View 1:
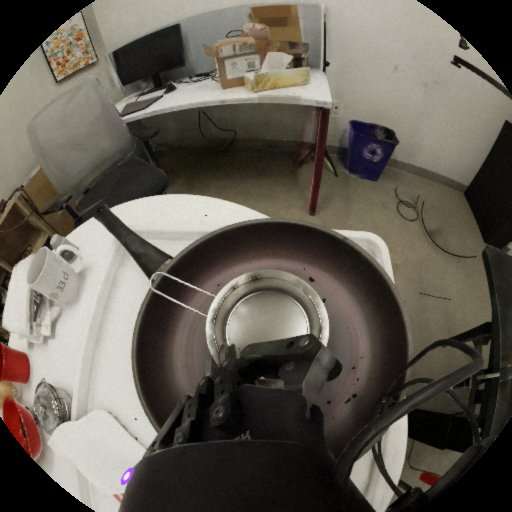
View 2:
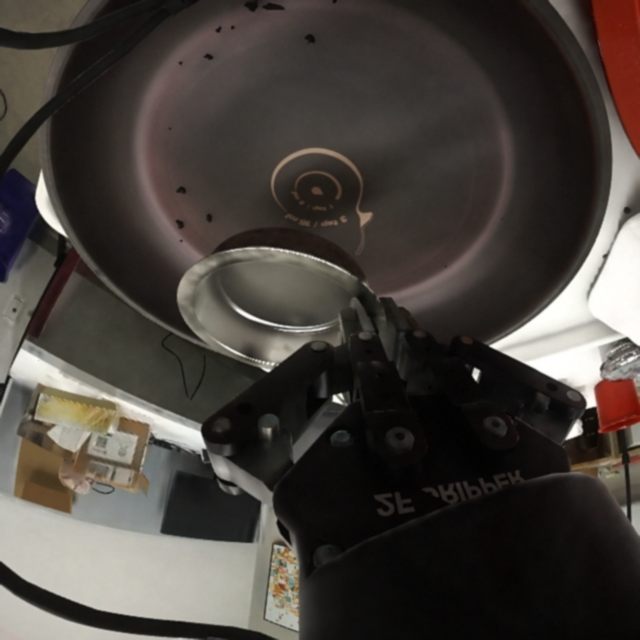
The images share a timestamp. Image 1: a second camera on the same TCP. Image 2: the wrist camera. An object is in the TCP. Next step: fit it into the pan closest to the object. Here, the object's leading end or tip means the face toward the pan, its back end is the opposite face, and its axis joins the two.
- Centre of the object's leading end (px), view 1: x=267, y=330
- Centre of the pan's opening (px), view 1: x=270, y=347
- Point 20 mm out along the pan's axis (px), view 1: x=269, y=345
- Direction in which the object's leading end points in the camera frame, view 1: [0.06, 0.46, 0.89]
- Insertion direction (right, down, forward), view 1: [0.09, 0.50, 0.86]
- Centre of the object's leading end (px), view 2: x=286, y=286
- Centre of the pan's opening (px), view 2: x=304, y=256
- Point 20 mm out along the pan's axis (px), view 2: x=299, y=287
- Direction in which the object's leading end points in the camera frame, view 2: [0.10, -0.82, 0.57]
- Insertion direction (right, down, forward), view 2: [0.10, -0.85, 0.52]
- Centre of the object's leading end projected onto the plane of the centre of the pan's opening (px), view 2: x=289, y=270
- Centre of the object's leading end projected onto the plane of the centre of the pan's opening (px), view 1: x=268, y=332
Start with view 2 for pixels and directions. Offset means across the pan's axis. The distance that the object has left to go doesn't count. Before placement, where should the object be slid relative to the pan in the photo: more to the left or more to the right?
It should be slid more to the right.
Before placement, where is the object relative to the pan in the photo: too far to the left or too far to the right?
It's too far to the left.
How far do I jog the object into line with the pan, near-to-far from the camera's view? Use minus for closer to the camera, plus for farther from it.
-13.2 mm
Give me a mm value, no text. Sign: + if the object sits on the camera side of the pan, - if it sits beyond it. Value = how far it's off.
-13.2
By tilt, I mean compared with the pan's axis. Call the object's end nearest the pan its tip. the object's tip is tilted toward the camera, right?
no
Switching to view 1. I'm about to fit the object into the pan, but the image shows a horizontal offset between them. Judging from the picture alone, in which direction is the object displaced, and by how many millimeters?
Left, 1.7 mm.
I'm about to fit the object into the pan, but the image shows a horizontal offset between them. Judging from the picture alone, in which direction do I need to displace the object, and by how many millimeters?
Right, 1.7 mm.
